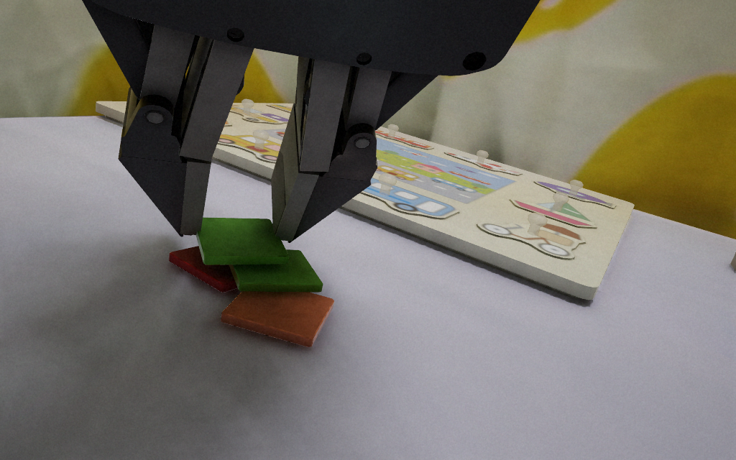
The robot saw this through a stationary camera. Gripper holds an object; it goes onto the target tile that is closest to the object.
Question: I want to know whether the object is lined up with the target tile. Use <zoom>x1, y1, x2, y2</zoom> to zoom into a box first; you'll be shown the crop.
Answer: <zoom>60, 130, 350, 420</zoom>
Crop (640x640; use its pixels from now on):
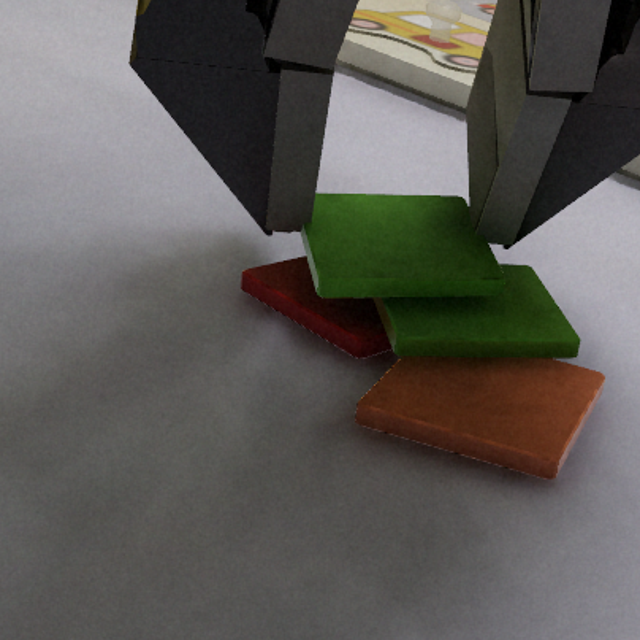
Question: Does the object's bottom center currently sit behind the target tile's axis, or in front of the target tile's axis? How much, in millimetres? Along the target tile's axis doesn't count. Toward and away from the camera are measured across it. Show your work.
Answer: Bottom at (396, 251), target tile at (471, 297)
Gap along the axis ≈ 2.6 mm
Pushed straight on, it lands at (393, 268)
Its miss has a component of 17.5 px away from the viewer
Scale that way ≈ 2.79 px/mm
Offset = 17.5 / 2.79 = 6.3 mm
Answer: 6.3 mm behind
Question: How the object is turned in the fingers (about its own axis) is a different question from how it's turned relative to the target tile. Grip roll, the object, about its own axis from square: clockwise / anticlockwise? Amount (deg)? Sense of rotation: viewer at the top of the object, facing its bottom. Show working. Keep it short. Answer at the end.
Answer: Across its bottom, its midline runs from (304, 251) to (481, 251)
Square in the fingers, that would run from (303, 246) to (483, 257)
So it's rolled about 7° anticlockwise
Answer: 7° anticlockwise
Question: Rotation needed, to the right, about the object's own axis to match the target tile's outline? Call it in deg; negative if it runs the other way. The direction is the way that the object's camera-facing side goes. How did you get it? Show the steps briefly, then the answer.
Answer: Across its bottom, its midline runs from (304, 251) to (481, 251)
Matched to the target tile, that would run from (304, 250) to (482, 252)
So it's rolled about 1° to the right
Answer: -1
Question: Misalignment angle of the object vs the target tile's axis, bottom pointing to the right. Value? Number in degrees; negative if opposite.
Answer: 1
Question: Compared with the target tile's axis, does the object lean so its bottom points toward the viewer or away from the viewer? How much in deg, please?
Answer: 6° away
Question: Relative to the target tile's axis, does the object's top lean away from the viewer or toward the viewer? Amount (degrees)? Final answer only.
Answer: 6° toward
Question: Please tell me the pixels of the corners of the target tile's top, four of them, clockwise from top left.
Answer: (364, 256), (532, 263), (584, 340), (397, 337)
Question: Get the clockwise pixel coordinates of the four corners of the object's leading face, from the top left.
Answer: (293, 209), (461, 212), (504, 296), (317, 299)
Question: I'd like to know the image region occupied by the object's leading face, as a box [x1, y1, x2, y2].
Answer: [293, 209, 504, 299]
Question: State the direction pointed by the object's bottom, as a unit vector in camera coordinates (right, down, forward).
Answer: [-0.21, 0.88, 0.42]
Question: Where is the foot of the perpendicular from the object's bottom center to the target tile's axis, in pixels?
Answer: (474, 280)
